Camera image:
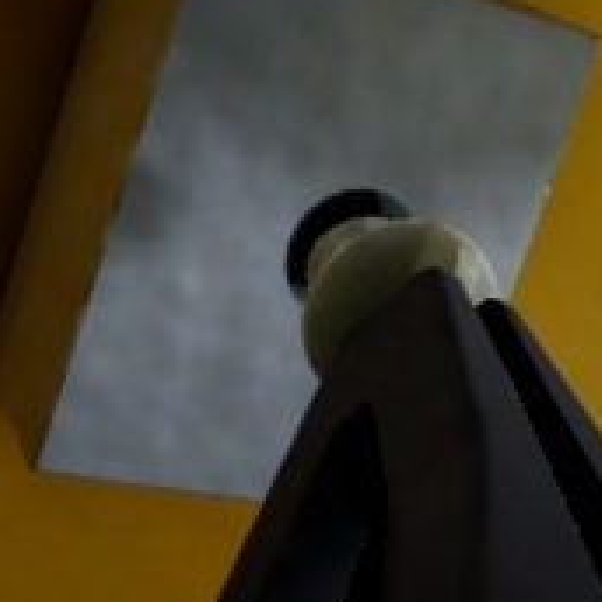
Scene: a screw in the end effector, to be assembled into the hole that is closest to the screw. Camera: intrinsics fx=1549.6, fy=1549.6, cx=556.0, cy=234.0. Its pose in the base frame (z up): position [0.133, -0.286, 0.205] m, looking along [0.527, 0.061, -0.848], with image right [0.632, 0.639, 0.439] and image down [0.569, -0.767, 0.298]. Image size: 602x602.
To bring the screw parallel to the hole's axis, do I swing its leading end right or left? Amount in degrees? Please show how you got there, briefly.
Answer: Leading end at (357, 263)
10 mm back along its center line: (388, 298)
If it were straight, that would be at (390, 294)
The difference has a component of 2.8 px left
At about 9.49 px/mm, that's 2.8 / 9.49 = 0.3 mm
Its rear end leans asin(0.3 / 10) = 2° that way, so its leading end points right
Answer: 2° left
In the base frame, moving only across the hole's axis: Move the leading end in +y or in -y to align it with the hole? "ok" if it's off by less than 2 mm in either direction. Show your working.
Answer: Move right ≈ 5.8 mm, along [0.70, 0.71, 0.00]
Move down in the image ≈ 6.4 mm, along [0.71, -0.70, 0.00]
y: 5.8 × 0.71 + 6.4 × -0.7 = -0.4 mm
Answer: ok
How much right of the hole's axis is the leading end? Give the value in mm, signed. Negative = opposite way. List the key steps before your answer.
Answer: Leading end at (357, 263), hole at (354, 257)
Gap along the axis ≈ 18.8 mm
Pushed straight in, it lands at (304, 213)
Its miss has a component of 47.8 px left
Scale that way ≈ 8.22 px/mm
Offset = 47.8 / 8.22 = 5.8 mm
Answer: -5.8
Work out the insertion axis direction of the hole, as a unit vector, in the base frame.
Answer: [0.00, 0.00, -1.00]
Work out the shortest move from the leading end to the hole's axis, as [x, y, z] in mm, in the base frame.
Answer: [8.6, -0.4, 0.0]
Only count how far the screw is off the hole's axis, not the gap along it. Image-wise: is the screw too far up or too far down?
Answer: Too far up
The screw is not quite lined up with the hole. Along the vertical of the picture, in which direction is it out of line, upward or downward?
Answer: Upward
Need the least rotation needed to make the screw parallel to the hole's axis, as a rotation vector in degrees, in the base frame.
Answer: [-3, 0, 0]
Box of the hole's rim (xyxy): [285, 188, 421, 324]
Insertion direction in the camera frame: [-0.44, -0.30, 0.85]
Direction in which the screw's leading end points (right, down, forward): [-0.41, -0.34, 0.85]
